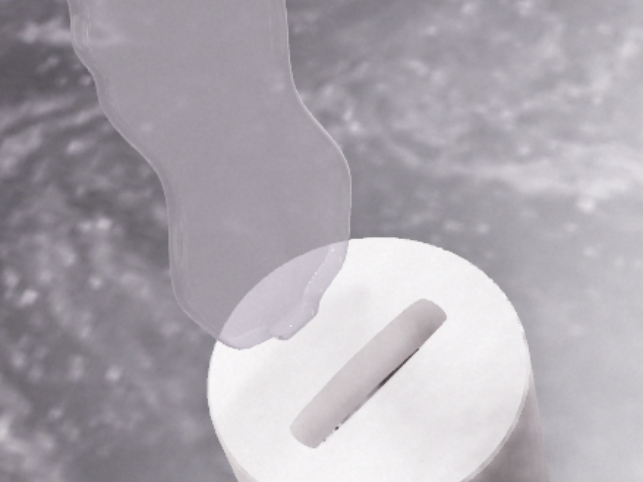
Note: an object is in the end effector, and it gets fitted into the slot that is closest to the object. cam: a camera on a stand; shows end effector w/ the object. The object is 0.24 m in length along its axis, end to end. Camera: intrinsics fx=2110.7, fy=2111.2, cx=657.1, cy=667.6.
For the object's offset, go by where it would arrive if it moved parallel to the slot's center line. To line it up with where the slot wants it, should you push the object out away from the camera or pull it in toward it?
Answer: Pull in
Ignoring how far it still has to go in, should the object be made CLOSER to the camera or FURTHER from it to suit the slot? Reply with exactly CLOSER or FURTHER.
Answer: CLOSER
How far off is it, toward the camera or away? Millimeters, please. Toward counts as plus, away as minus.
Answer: -9 mm
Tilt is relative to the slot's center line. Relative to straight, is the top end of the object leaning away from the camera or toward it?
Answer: It leans 11 degrees away from the camera.
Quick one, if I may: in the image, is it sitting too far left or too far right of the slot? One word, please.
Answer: left
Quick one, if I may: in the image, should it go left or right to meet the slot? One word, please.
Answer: right
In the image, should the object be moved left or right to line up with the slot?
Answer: Right
